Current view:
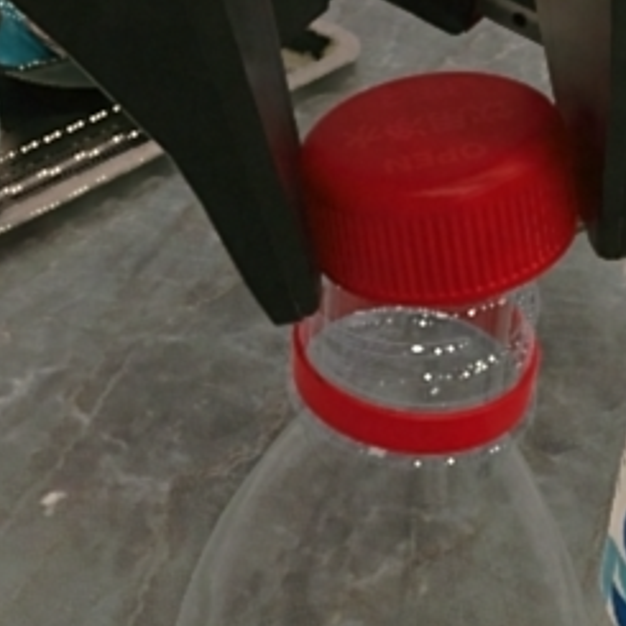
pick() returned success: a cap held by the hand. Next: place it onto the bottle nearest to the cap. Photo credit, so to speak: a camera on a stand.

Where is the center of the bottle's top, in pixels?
(423, 250)
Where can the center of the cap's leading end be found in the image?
(442, 227)
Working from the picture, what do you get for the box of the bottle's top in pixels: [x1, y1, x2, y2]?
[314, 195, 534, 315]
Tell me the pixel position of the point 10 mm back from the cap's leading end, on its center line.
(429, 147)
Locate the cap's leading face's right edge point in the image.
(578, 217)
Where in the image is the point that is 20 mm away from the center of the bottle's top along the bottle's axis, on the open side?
(439, 88)
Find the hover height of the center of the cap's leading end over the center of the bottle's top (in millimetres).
4.1
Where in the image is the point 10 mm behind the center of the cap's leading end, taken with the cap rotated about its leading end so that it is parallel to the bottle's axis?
(451, 146)
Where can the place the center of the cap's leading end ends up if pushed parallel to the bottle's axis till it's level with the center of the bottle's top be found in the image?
(439, 258)
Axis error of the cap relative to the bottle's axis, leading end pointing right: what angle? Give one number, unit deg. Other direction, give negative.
12.6
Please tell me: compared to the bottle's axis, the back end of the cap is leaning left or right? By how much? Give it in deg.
12.6° left
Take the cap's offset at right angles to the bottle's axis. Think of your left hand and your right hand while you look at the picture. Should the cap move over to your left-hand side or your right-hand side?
It should move over to the left-hand side.
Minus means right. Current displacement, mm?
-1.8 mm
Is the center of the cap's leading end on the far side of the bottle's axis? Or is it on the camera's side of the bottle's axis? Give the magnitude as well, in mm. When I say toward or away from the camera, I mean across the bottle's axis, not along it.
1.2 mm to the camera's side
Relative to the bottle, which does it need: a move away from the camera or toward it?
away
